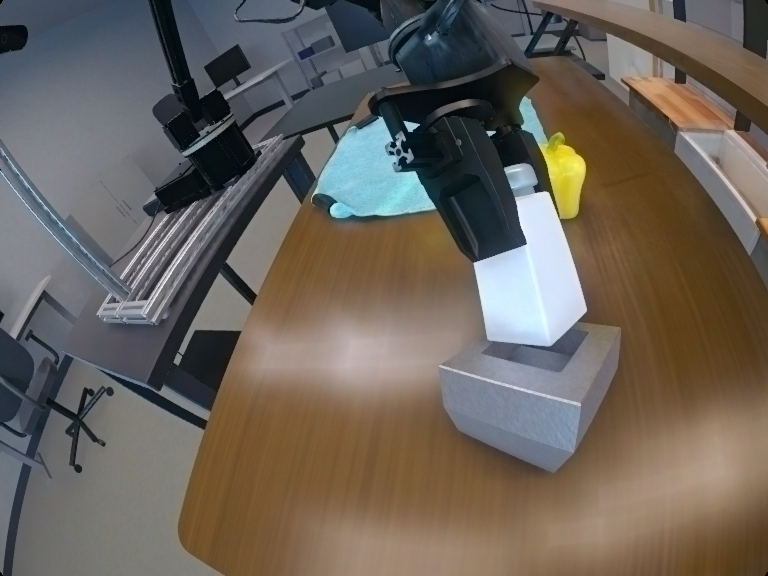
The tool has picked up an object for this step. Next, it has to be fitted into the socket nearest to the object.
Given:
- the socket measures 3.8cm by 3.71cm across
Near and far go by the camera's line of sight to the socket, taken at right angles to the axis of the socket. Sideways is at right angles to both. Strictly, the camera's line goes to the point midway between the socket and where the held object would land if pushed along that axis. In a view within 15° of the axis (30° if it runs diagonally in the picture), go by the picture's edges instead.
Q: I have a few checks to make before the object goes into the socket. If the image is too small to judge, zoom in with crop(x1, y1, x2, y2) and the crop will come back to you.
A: crop(450, 220, 650, 420)
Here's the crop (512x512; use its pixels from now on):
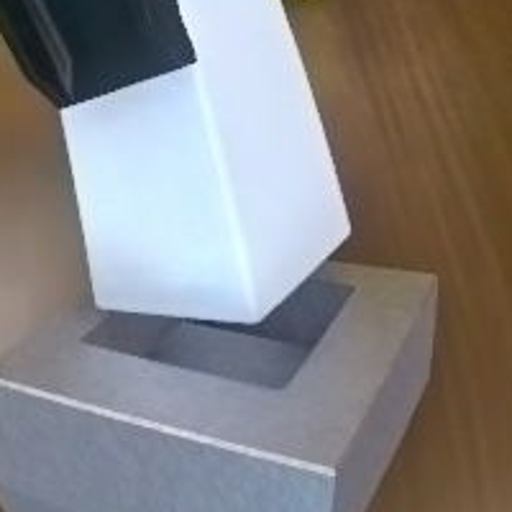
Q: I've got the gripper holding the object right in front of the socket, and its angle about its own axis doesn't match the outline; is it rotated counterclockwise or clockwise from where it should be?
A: It's rotated 8° clockwise from where it should be.
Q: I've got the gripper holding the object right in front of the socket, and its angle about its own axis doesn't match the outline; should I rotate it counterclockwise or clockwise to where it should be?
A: Rotate it 8° counterclockwise.
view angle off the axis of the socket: 63 deg
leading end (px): (226, 273)
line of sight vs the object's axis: 69 deg
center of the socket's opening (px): (224, 314)
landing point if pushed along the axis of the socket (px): (227, 297)
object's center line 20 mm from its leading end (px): (201, 163)
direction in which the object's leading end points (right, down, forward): [0.32, 0.94, 0.11]
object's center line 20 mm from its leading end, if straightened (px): (221, 161)
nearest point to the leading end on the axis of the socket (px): (223, 289)
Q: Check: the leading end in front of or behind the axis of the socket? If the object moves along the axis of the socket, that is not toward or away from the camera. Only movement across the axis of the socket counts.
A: behind
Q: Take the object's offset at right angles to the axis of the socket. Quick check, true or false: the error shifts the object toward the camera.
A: False
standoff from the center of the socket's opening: 4.6 mm
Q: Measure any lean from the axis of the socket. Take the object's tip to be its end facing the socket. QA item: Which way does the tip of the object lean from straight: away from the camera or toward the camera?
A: The tip leans 3° toward the camera.
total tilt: 11 deg
